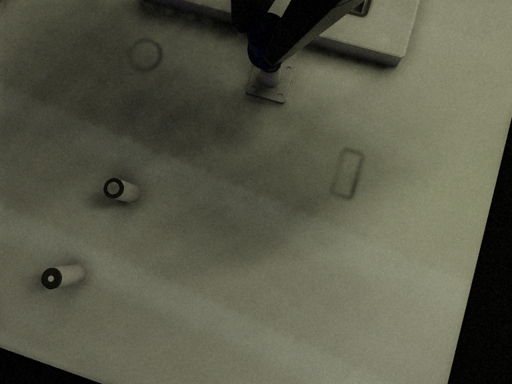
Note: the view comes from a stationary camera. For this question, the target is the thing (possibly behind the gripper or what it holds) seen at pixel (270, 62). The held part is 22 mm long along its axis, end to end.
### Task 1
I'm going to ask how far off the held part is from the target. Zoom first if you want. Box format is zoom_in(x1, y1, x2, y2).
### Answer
zoom_in(220, 0, 320, 100)
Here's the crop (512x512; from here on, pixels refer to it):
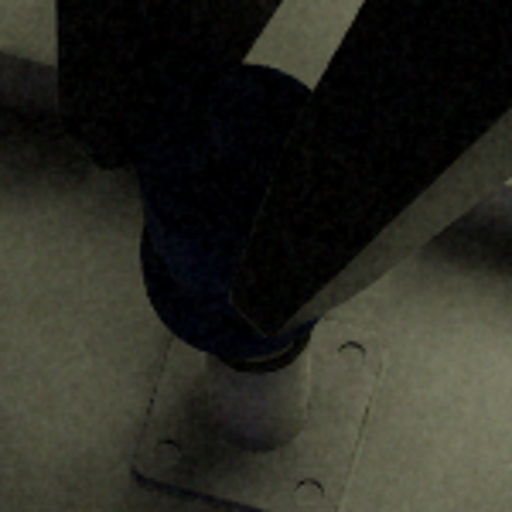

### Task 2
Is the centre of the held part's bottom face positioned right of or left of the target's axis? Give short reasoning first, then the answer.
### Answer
Lower end at (241, 266), target at (257, 317)
Gap along the axis ≈ 5.2 mm
Pushed straight on, it lands at (242, 300)
Its miss has a component of 15.3 px left
Scale that way ≈ 13.26 px/mm
Offset = 15.3 / 13.26 = 1.2 mm
=> left

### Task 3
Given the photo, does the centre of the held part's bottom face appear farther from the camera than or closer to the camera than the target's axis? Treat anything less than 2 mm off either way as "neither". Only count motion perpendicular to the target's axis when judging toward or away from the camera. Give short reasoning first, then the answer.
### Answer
Lower end at (241, 266), target at (257, 317)
Gap along the axis ≈ 5.2 mm
Pushed straight on, it lands at (242, 300)
Its miss has a component of 17.3 px farther from the camera
Scale that way ≈ 12.59 px/mm
Offset = 17.3 / 12.59 = 1.4 mm
=> neither
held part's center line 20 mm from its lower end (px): (237, 109)
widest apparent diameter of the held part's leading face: 198 px
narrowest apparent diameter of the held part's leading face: 187 px
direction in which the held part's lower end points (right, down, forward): [0.04, 0.10, 0.99]
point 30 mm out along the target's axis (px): (254, 78)
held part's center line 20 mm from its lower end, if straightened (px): (236, 104)
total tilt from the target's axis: 1 deg
